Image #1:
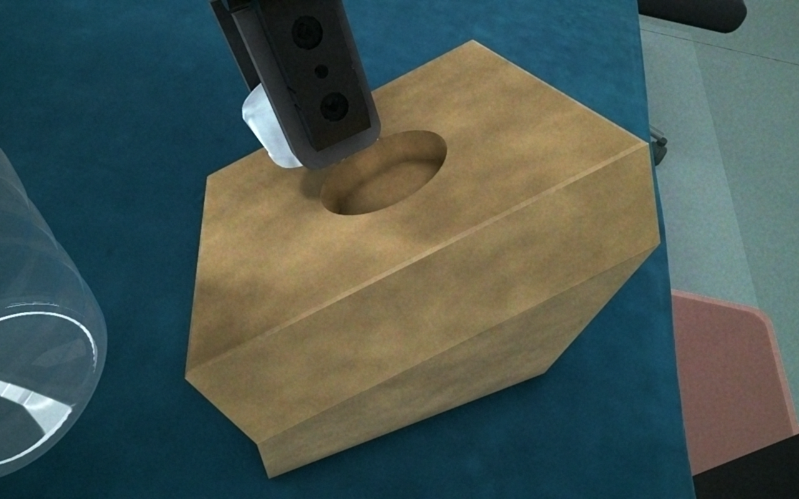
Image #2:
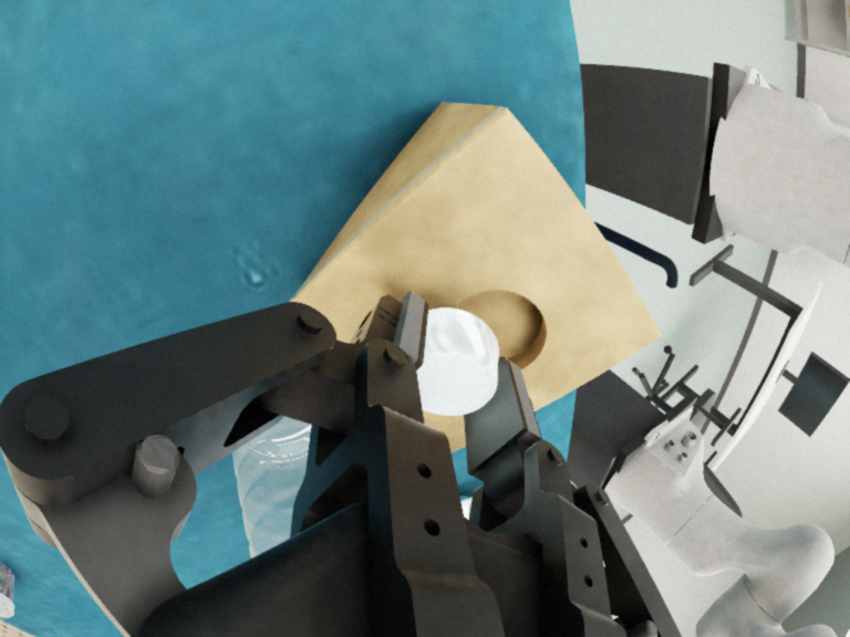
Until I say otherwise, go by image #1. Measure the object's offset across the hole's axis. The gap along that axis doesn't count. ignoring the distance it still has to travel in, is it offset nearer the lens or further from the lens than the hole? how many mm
further from the lens, 13 mm
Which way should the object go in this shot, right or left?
It should go right.
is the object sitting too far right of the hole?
no
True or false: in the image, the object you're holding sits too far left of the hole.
True
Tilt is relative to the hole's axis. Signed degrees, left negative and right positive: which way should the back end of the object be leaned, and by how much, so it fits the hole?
+5°
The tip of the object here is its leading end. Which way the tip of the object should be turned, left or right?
It should be turned to the left.
